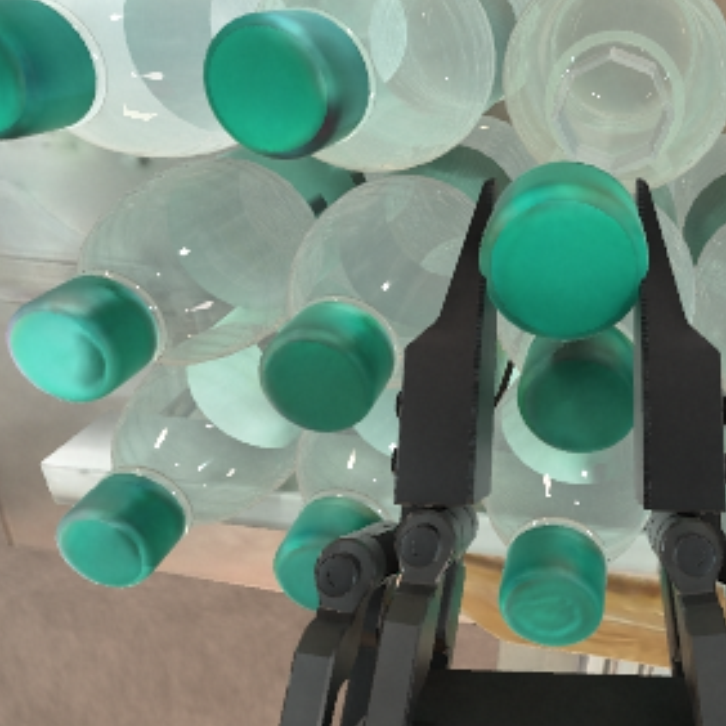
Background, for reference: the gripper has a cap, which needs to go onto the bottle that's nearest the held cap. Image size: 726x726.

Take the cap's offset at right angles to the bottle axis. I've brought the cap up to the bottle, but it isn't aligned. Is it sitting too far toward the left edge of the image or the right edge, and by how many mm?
The left edge, 8 mm
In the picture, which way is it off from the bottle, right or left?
left
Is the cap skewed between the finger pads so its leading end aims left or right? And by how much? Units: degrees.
0°
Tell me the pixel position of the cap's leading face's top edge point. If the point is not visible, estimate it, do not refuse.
(566, 160)
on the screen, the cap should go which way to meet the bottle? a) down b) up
b
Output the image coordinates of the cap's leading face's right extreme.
(643, 236)
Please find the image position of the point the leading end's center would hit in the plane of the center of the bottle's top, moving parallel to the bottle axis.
(571, 215)
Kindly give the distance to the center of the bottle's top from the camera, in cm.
14.2 cm
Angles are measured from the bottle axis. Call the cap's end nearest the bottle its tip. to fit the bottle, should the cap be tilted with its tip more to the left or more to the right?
right
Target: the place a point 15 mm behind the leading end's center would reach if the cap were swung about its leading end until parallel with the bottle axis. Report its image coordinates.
(558, 263)
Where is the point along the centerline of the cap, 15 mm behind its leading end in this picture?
(563, 264)
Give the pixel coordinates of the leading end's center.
(566, 235)
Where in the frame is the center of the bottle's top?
(611, 117)
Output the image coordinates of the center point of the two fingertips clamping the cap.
(566, 180)
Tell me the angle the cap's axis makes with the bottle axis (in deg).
3°
